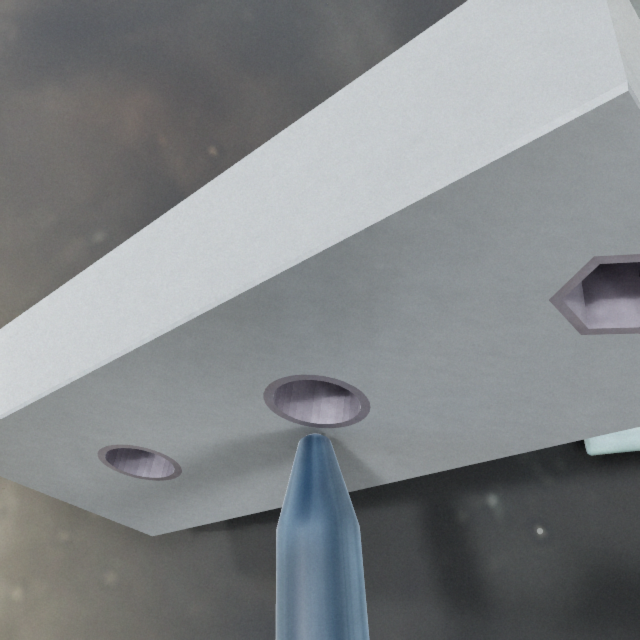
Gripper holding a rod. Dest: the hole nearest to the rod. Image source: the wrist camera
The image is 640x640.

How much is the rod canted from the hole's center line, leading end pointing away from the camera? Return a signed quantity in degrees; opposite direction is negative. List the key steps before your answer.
If it were straight, the rod would be seen about 64° from end-on
It's seen about 56° from end-on
Its back end leans 64 - 56 = 8° toward the camera, so its leading end points away from the camera
Answer: 8

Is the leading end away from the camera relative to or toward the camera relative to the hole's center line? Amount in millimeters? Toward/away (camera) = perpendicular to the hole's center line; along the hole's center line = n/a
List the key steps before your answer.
Leading end at (314, 439), hole at (316, 403)
Gap along the axis ≈ 1.9 mm
Pushed straight in, it lands at (315, 430)
Its miss has a component of 27.5 px away from the camera
Scale that way ≈ 2.42 px/mm
Offset = 27.5 / 2.42 = 11.4 mm
Answer: away, 11.4 mm

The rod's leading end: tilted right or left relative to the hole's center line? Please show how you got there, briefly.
Leading end at (314, 439)
30 mm back along its center line: (320, 591)
If it were straight, that would be at (293, 598)
The difference has a component of 25.5 px right
At about 5.93 px/mm, that's 25.5 / 5.93 = 4.3 mm
Its back end leans asin(4.3 / 30) = 8° that way, so its leading end points left
Answer: left
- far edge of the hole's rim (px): (313, 423)
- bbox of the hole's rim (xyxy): [272, 380, 360, 423]
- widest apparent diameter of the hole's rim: 88 px
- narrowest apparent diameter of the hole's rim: 43 px
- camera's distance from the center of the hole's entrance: 12.4 cm
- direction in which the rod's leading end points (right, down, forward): [-0.04, -0.72, 0.69]
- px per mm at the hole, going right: 5.4
